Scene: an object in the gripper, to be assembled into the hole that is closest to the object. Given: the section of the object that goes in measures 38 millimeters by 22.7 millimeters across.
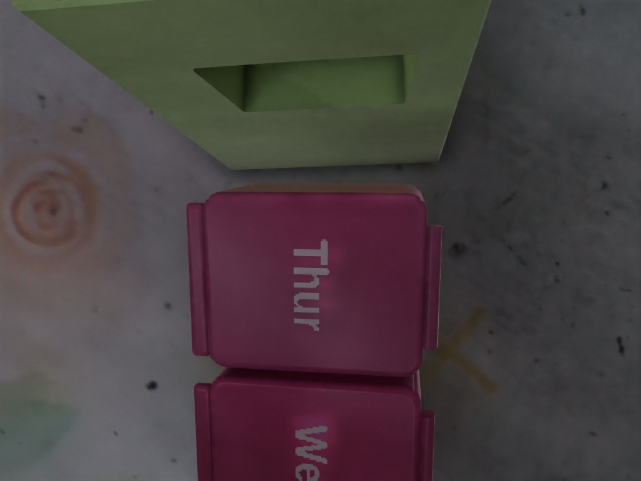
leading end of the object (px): (322, 187)
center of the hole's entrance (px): (312, 87)
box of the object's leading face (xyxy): [202, 182, 426, 193]
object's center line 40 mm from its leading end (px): (323, 415)
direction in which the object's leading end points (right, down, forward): [0.00, -0.99, -0.16]
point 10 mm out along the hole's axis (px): (313, 138)
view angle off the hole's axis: 69°
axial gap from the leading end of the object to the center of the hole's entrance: 21.5 mm
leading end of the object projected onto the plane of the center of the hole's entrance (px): (321, 60)
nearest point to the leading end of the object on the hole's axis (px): (313, 199)
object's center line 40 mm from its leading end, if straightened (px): (324, 439)
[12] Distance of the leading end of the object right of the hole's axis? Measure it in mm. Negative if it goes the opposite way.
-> 1.5
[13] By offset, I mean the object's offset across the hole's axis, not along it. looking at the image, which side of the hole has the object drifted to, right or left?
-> right
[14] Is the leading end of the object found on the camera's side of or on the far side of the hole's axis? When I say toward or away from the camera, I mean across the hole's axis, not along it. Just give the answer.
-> camera's side
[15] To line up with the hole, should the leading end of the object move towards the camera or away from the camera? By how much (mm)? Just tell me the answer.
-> away, 11.9 mm
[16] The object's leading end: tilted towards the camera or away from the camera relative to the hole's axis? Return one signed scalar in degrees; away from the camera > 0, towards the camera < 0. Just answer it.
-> -15
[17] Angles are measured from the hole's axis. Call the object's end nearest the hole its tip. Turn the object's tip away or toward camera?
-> away
